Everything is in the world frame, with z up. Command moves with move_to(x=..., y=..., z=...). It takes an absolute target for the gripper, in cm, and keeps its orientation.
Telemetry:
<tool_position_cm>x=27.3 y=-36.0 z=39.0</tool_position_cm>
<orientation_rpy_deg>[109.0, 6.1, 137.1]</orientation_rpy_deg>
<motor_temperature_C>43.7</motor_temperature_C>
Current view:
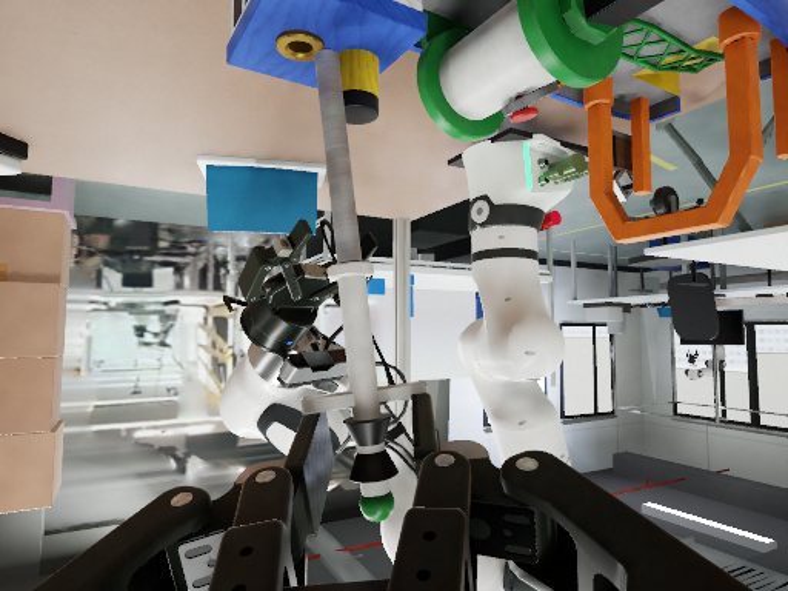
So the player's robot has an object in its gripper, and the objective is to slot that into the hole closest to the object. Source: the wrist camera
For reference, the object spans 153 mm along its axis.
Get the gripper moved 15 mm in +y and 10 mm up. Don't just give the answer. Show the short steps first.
Now at x=27.3 y=-36.0 z=39.0
Move by x=0.0 y=1.5 z=1.0
x: 27.3 + 0.0 = 27.3
y: -36.0 + 1.5 = -34.5
z: 39.0 + 1.0 = 40.0
So: move_to(x=27.3, y=-34.5, z=40.0)
